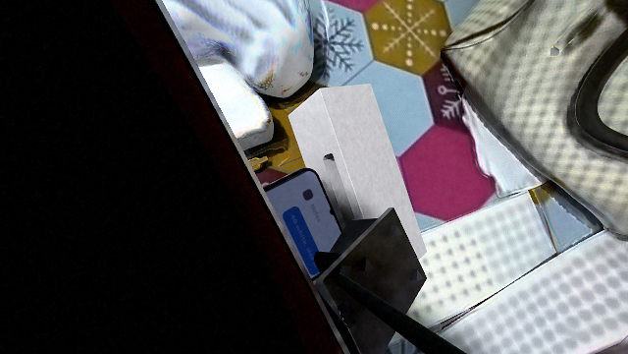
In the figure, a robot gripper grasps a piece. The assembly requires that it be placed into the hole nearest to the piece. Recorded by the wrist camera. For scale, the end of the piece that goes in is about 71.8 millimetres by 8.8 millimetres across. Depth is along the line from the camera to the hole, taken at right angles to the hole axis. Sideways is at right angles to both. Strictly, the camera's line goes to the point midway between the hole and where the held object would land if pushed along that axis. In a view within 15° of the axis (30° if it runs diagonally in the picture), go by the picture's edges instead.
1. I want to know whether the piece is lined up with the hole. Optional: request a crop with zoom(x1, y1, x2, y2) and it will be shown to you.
zoom(230, 100, 450, 320)
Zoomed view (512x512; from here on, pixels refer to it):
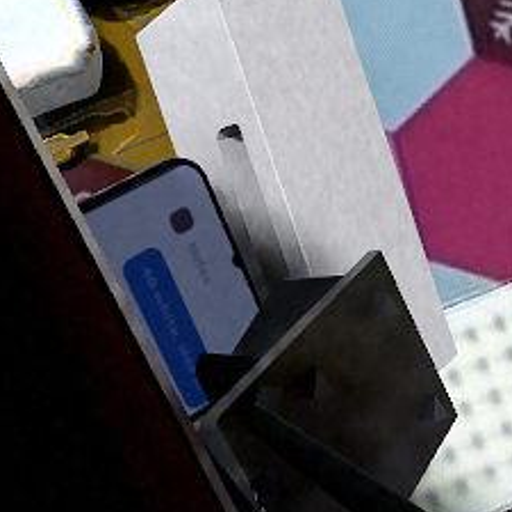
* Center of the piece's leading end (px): [238, 255]
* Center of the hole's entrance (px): [266, 246]

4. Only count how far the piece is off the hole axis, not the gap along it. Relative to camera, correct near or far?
Near

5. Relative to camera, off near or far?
Far
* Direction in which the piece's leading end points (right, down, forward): [0.84, -0.43, 0.34]
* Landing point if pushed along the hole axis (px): [253, 247]
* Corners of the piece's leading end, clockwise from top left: [193, 161], [203, 161], [282, 346], [269, 338]
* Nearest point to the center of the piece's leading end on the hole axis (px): [251, 253]

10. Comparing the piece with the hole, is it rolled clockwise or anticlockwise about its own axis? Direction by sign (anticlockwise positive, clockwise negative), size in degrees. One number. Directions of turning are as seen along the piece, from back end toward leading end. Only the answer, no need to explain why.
-6

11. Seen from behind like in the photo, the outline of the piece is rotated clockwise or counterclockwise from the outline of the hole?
clockwise

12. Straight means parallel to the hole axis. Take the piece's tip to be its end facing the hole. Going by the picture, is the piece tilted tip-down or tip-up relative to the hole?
tip-up

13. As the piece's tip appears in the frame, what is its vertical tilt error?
Tip tilted up

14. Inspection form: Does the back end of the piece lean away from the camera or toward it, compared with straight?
The back end leans 15° away from the camera.

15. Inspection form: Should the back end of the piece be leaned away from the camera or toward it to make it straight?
The back end should be leaned 15° toward the camera.
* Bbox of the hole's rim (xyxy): [218, 124, 316, 364]
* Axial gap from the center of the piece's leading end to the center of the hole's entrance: 0.0063 m
